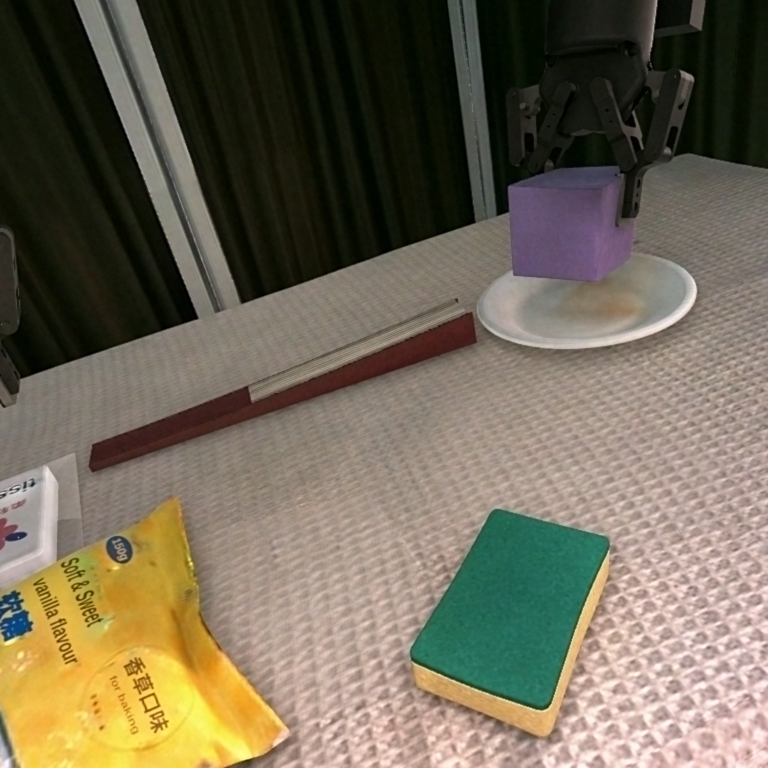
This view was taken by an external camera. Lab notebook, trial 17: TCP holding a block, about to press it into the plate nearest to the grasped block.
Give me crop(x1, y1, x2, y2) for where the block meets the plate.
crop(410, 140, 740, 470)
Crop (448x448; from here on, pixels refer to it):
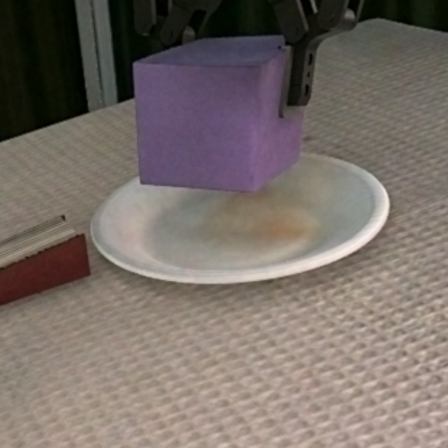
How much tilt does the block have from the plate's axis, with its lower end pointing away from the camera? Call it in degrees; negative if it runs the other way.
-6
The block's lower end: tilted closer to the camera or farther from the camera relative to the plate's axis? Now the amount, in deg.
Closer, 6°
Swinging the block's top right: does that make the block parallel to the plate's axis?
No
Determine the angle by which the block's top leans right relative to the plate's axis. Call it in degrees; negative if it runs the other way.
2
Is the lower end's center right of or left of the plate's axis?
Left
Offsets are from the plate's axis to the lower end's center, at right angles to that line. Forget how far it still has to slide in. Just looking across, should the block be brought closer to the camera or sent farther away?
farther away
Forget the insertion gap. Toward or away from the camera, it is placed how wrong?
Too much toward the camera
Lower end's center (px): [220, 172]
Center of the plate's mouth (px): [228, 208]
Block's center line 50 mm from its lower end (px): [220, 87]
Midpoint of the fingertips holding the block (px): [230, 111]
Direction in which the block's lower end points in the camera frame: [0.14, 0.88, 0.46]
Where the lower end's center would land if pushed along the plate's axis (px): [223, 216]
